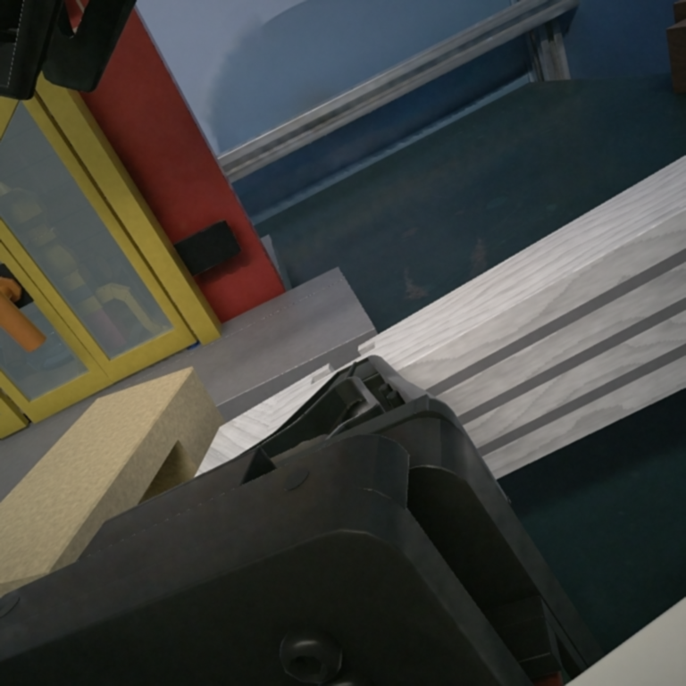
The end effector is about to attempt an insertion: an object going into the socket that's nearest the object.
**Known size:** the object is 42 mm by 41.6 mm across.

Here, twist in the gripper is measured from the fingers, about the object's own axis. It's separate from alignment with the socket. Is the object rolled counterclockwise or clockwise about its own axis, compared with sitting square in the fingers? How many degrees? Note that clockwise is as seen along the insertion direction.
0.8° clockwise
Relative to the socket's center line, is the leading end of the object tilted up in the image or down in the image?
down
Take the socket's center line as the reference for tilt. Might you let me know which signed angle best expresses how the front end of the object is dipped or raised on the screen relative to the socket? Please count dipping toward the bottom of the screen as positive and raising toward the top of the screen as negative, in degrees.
+12.3°
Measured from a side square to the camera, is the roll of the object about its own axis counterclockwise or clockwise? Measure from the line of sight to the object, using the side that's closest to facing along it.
counterclockwise
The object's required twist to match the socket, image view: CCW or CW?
CCW
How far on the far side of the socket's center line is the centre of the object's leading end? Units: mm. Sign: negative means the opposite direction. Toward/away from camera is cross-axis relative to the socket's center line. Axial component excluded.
9.9
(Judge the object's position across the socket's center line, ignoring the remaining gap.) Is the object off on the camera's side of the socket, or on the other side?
the other side
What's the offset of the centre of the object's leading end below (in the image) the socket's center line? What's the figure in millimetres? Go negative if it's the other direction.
-4.6
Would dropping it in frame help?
Yes
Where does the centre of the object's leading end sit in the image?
(243, 510)
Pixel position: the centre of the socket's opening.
(187, 540)
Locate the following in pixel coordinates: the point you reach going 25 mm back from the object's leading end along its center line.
(309, 475)
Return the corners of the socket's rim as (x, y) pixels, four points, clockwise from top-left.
(178, 439), (241, 536), (197, 655), (111, 545)
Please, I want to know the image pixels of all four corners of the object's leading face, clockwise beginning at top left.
(219, 427), (290, 515), (270, 608), (179, 504)
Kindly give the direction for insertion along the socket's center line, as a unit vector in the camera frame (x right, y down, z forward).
[-0.91, 0.30, 0.28]
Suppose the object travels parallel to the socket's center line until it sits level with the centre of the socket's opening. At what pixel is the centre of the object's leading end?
(203, 520)
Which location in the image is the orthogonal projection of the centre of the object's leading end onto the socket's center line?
(228, 530)
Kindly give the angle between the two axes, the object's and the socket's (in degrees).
12.4
